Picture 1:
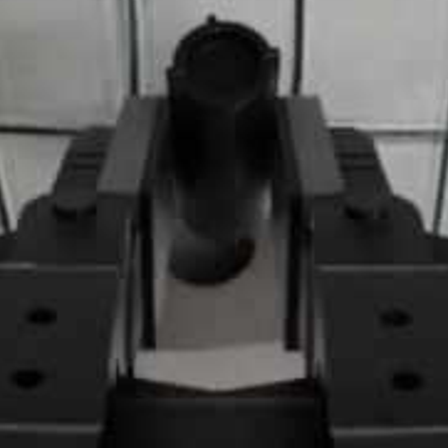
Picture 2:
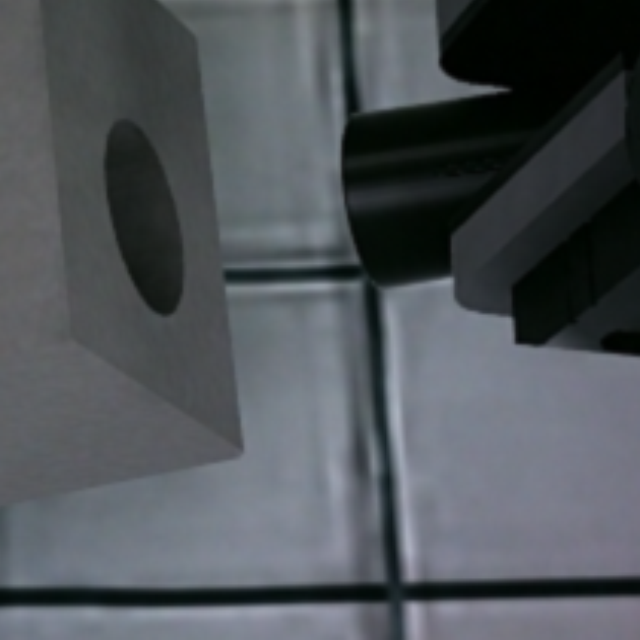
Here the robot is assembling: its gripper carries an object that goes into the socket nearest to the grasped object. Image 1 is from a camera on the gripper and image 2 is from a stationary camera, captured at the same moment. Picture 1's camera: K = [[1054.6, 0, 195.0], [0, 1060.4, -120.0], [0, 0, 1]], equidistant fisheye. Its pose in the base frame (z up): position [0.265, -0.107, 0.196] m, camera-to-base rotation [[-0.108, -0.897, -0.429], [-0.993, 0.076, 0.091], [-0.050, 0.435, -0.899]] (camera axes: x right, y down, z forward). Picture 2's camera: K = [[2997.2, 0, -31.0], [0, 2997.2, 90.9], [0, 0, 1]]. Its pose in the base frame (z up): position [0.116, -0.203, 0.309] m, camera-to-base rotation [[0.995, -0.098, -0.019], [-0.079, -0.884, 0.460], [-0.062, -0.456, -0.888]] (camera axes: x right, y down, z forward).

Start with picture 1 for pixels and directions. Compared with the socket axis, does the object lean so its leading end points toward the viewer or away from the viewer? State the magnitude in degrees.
0°
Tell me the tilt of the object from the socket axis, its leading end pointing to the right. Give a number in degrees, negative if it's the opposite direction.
-4
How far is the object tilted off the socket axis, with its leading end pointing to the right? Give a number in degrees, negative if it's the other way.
-4
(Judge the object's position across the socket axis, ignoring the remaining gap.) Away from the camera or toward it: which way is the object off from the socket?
toward
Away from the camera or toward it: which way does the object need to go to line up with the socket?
away
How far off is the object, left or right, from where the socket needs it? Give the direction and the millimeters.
4.2 mm right
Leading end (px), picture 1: (223, 198)
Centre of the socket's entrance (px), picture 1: (206, 239)
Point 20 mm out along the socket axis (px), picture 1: (196, 193)
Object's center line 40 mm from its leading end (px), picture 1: (223, 69)
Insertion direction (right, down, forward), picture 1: [0.09, 0.67, 0.74]
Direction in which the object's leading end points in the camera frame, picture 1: [0.02, 0.68, 0.73]
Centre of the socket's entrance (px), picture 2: (145, 217)
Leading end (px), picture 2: (368, 201)
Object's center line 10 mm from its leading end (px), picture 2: (477, 183)
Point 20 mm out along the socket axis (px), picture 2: (349, 168)
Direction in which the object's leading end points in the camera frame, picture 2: [-0.91, 0.17, 0.38]
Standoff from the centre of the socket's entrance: 21.9 mm
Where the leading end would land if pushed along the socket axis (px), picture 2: (140, 254)
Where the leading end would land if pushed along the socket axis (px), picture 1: (230, 248)
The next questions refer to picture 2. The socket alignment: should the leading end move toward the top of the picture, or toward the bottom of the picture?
Up
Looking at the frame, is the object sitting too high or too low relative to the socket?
Too low
